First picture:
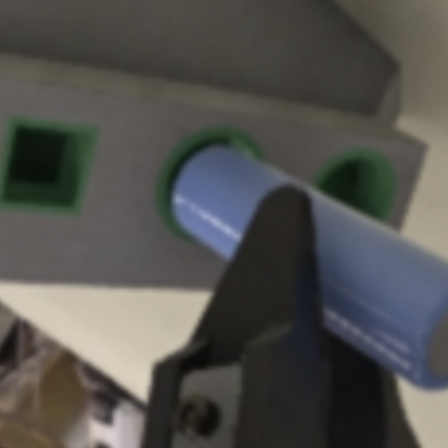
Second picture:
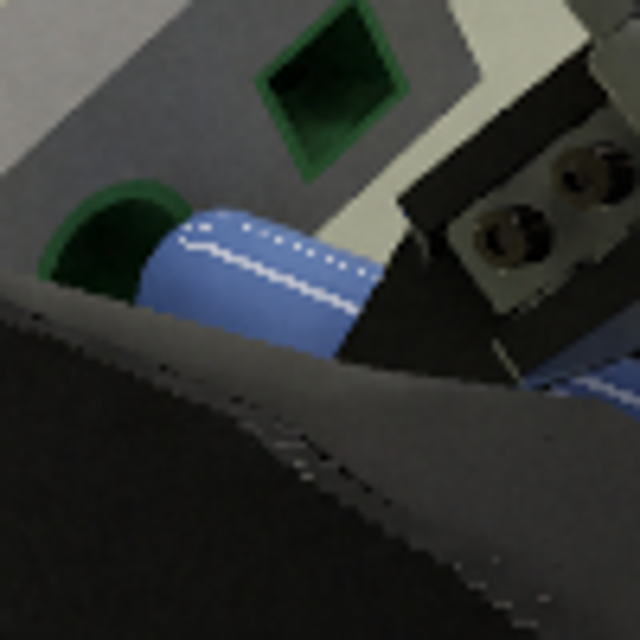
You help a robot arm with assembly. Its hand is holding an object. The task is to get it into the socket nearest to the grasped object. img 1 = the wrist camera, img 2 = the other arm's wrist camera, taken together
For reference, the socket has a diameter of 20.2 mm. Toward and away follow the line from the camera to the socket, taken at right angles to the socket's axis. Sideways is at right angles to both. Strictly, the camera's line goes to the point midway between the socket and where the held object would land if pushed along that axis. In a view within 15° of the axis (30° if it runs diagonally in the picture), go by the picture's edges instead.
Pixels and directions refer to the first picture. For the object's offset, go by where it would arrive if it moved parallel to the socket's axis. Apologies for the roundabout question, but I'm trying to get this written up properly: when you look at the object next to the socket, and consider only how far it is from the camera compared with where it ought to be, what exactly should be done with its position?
Move it farther from the camera
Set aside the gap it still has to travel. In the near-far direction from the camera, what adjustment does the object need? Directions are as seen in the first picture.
Move it farther from the camera.
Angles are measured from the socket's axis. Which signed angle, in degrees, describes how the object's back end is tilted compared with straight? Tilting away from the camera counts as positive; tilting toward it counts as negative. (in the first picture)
+3.3°
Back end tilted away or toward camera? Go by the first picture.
away
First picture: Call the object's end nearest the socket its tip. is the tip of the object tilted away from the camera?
no
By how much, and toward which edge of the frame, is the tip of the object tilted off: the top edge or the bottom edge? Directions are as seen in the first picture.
4.9° toward the bottom edge
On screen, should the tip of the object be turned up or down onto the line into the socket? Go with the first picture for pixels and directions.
up
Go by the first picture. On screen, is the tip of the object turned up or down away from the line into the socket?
down
